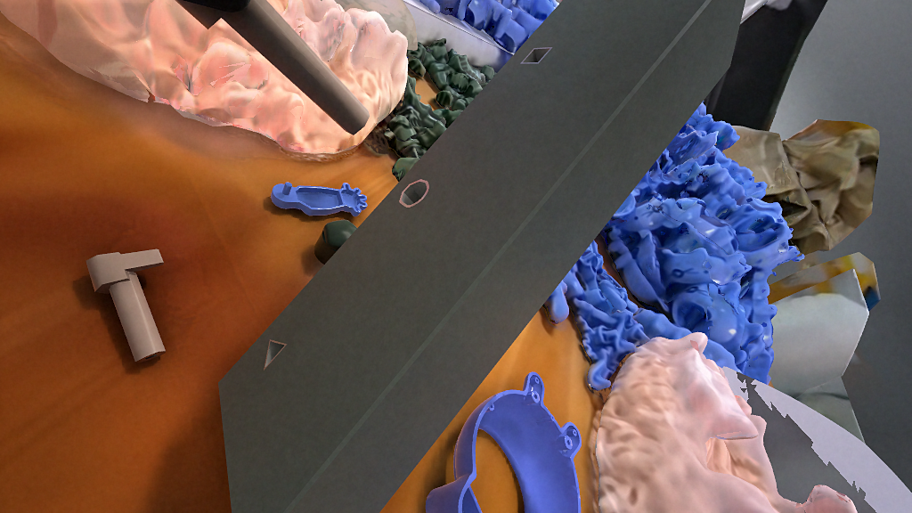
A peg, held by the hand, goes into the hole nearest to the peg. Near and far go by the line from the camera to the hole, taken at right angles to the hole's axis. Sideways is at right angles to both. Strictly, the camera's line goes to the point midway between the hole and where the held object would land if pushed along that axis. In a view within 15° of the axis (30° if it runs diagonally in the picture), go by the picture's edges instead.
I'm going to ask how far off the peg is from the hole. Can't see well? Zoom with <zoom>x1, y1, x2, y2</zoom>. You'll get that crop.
<zoom>170, 0, 480, 310</zoom>
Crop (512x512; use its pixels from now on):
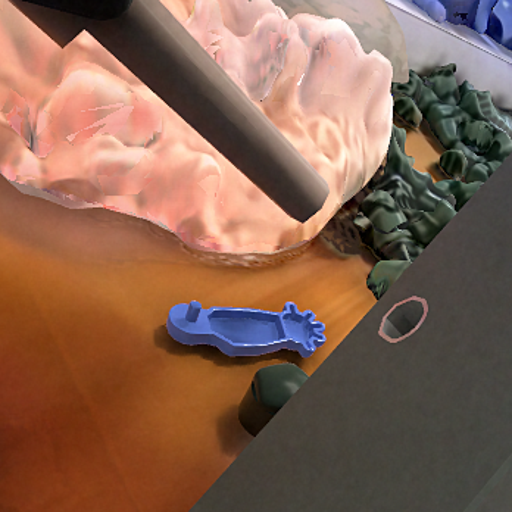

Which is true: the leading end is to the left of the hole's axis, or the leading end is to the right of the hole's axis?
right

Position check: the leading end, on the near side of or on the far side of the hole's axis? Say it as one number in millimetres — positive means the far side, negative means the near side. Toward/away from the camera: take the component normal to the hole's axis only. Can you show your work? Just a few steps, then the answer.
Leading end at (310, 202), hole at (402, 318)
Gap along the axis ≈ 23.1 mm
Pushed straight in, it lands at (413, 323)
Its miss has a component of 10.5 px to the near side
Scale that way ≈ 3.58 px/mm
Offset = 10.5 / 3.58 = 2.9 mm
Answer: -2.9

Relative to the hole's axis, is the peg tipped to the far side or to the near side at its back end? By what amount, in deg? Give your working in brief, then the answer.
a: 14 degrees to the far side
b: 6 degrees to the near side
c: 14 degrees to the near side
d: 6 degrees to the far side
If it were straight, the peg would be seen about 72° from end-on
It's seen about 66° from end-on
Its back end leans 72 - 66 = 6° to the near side, so its leading end points to the far side
Answer: b

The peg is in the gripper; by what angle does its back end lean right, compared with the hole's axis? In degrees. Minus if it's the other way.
-5

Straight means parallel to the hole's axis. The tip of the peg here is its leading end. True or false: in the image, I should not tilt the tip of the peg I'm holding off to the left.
False
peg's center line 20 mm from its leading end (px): (145, 39)
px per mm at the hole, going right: 6.2
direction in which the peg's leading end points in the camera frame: [0.47, 0.37, 0.80]
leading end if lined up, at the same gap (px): (299, 200)
